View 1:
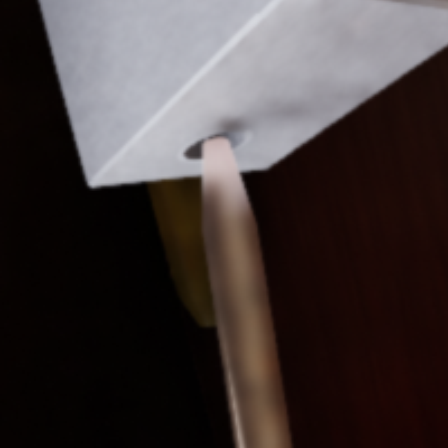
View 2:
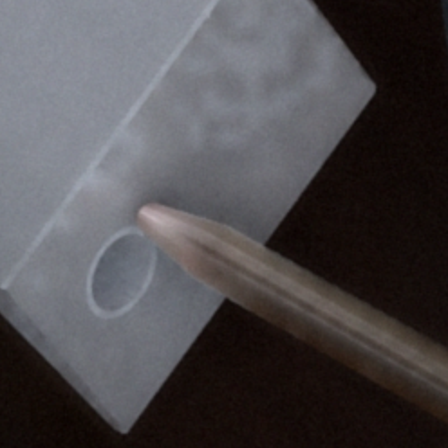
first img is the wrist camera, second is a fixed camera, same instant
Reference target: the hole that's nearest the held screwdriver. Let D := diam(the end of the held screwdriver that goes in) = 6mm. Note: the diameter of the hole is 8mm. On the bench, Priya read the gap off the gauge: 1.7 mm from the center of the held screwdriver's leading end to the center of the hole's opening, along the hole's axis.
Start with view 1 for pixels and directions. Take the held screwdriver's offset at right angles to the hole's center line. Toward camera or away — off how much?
6.4 mm toward the camera.
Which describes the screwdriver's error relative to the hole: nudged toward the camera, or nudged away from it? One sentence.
It's nudged toward the camera.
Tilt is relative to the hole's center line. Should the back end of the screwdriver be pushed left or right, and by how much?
Right, 8°
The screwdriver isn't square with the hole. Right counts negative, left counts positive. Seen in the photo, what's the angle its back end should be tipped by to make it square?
-8°
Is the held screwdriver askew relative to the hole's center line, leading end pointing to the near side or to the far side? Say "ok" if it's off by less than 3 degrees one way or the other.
ok
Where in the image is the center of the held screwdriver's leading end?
(215, 142)
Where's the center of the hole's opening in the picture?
(215, 145)
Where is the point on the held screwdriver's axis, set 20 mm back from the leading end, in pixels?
(243, 316)
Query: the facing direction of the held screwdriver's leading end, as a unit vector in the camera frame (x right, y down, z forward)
[-0.15, -0.98, 0.15]
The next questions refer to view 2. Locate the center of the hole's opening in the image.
(121, 272)
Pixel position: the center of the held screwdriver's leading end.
(148, 217)
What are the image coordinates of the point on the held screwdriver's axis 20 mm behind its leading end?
(278, 290)
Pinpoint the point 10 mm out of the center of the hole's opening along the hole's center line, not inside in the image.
(195, 309)
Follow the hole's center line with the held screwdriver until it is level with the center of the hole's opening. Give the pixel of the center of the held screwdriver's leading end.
(135, 210)
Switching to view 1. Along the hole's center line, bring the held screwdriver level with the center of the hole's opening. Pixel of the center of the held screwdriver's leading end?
(211, 128)
